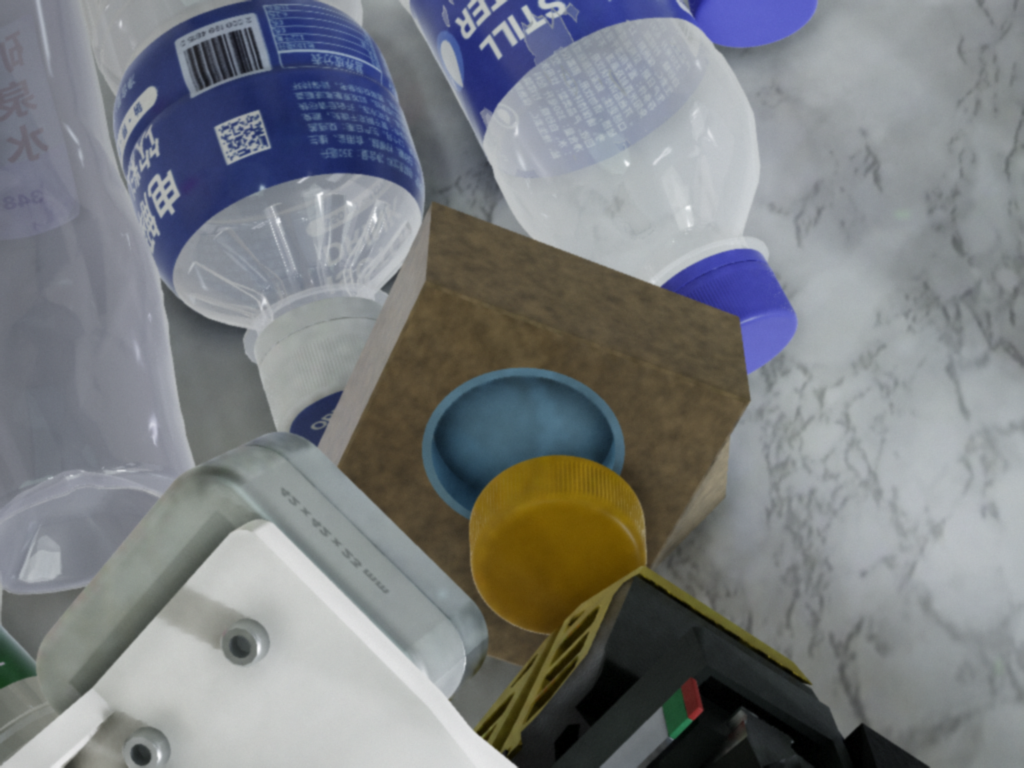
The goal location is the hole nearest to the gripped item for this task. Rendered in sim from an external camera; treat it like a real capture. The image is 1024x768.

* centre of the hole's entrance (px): (523, 452)
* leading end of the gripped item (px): (556, 528)
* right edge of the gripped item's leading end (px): (644, 527)
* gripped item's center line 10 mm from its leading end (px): (558, 562)
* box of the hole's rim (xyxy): [432, 376, 614, 524]
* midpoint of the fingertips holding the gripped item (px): (598, 624)
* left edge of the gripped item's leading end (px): (469, 529)
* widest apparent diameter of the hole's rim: 183 px
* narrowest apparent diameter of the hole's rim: 148 px
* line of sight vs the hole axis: 36°
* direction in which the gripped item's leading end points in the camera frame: [-0.01, -0.51, 0.86]
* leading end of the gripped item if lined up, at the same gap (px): (522, 509)
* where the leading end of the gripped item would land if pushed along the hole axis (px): (556, 470)
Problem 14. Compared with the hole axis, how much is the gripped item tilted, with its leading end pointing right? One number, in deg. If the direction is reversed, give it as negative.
-1
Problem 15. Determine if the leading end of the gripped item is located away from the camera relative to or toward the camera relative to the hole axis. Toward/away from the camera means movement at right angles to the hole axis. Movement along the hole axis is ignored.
away
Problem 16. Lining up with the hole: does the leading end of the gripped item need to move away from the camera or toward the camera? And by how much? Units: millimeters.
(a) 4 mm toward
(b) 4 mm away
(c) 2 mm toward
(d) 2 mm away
a
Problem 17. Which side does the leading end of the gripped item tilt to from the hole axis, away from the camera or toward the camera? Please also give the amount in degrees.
away, 3°
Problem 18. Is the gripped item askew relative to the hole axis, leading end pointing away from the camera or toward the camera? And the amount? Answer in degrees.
away, 3°
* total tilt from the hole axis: 3°
